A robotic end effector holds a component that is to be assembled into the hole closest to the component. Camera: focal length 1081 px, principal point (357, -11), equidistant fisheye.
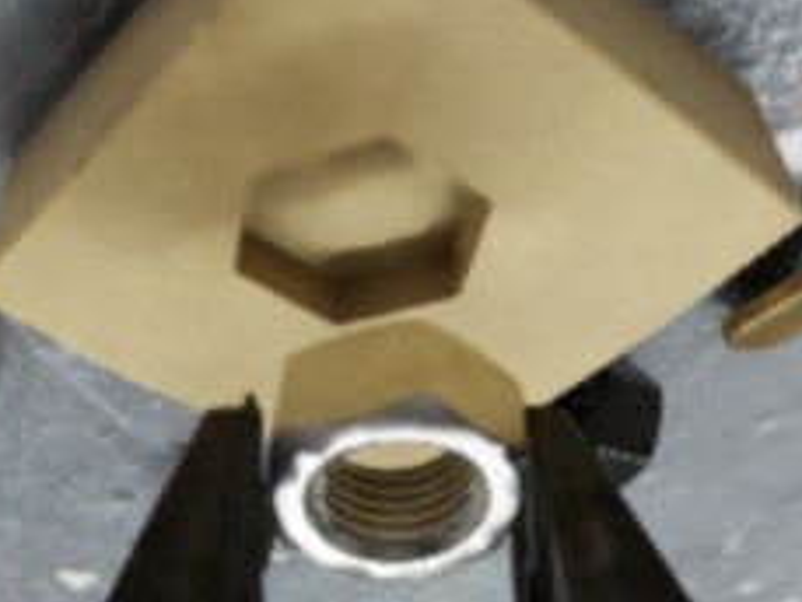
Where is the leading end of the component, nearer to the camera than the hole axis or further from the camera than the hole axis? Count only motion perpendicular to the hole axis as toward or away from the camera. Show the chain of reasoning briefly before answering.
Leading end at (392, 412), hole at (360, 239)
Gap along the axis ≈ 19.6 mm
Pushed straight in, it lands at (387, 273)
Its miss has a component of 34.8 px further from the camera
Scale that way ≈ 6.09 px/mm
Offset = 34.8 / 6.09 = 5.7 mm
Answer: Further
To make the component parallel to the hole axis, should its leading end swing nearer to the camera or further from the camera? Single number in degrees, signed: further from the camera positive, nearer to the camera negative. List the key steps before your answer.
If it were straight, the component would be seen about 55° from end-on
It's seen about 42° from end-on
Its back end leans 55 - 42 = 13° nearer to the camera, so its leading end points further from the camera
Answer: -13
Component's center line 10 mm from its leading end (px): (395, 482)
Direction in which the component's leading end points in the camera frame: [-0.01, -0.34, 0.94]
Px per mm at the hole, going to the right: 9.1
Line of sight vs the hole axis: 46°
